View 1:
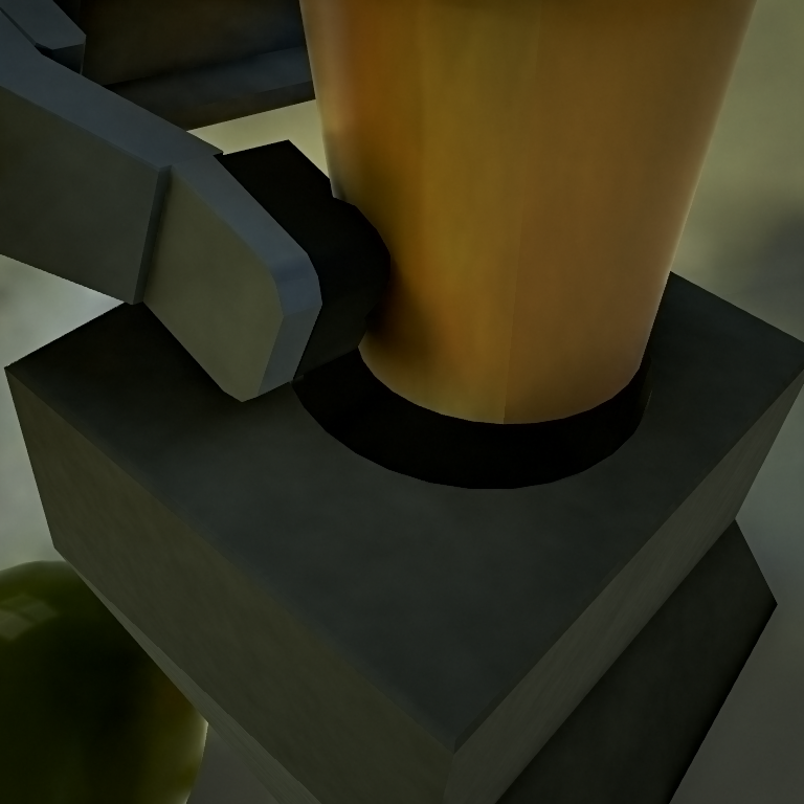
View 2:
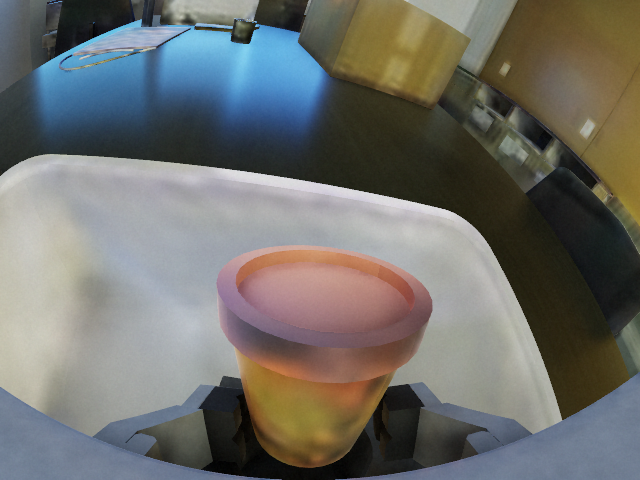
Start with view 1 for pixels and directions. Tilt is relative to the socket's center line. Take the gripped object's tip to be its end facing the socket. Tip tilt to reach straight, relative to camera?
5° away from the camera.
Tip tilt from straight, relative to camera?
5° toward the camera.
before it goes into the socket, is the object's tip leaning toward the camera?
yes
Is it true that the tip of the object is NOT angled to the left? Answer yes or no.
yes
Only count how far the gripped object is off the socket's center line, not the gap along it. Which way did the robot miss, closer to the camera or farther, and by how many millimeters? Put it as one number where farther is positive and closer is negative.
-2.6 mm
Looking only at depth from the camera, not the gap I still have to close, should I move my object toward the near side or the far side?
Toward the far side.
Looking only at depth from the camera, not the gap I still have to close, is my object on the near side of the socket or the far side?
It's on the near side.
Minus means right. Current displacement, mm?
-3.3 mm
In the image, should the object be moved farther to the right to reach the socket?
No
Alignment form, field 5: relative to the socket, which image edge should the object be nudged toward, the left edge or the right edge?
Left edge
